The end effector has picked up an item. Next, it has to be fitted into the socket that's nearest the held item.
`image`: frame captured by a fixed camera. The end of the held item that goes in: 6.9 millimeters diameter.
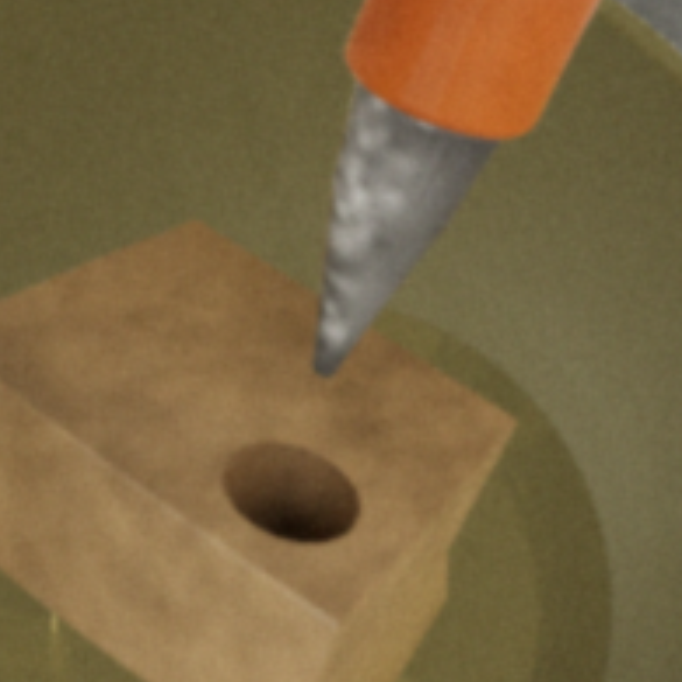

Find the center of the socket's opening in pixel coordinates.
(291, 490)
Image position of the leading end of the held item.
(322, 373)
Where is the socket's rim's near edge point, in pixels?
(275, 536)
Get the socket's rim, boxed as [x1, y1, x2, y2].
[221, 441, 359, 542]
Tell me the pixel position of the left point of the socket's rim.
(224, 463)
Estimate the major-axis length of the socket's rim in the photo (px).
144 px
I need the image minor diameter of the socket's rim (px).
92 px
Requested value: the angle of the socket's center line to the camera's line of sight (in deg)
51°
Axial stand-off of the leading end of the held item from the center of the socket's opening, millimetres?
15 mm
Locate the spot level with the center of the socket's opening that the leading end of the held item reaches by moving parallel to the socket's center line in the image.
(264, 525)
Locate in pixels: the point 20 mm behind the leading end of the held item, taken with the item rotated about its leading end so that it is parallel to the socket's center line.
(433, 116)
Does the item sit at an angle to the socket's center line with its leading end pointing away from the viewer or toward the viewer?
Away
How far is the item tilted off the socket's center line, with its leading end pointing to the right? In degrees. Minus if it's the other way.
1
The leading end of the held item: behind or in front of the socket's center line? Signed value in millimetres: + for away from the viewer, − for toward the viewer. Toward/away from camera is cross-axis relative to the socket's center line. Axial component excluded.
-5
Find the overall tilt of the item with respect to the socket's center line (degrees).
5°
